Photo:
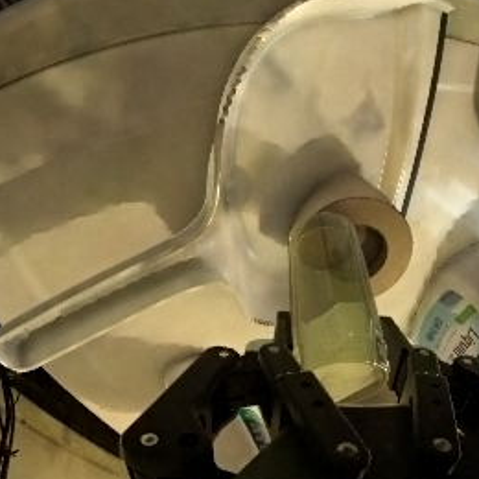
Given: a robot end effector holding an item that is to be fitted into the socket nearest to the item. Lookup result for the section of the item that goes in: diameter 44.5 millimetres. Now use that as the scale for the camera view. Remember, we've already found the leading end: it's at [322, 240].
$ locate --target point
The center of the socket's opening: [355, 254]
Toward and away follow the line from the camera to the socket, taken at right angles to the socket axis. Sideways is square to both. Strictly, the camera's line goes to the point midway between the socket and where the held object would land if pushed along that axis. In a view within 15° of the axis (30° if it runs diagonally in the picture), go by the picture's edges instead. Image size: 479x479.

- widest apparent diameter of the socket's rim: 66 px
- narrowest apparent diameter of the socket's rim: 56 px
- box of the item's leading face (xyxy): [288, 211, 356, 265]
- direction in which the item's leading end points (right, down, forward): [0.04, -0.74, 0.67]
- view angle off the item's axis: 38 degrees
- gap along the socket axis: 4.8 mm
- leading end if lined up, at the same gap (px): [357, 258]
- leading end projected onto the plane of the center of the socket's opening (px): [321, 236]
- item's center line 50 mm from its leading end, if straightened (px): [334, 285]

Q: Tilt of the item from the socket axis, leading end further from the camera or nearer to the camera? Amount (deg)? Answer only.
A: nearer, 9 degrees

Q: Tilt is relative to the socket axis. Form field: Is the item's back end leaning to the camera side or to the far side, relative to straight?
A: The back end leans 9° to the far side.

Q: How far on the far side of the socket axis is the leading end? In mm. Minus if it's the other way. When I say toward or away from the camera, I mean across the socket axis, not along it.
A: -21.4

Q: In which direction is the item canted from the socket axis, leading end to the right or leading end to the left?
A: right

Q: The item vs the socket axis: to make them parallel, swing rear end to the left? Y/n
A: no
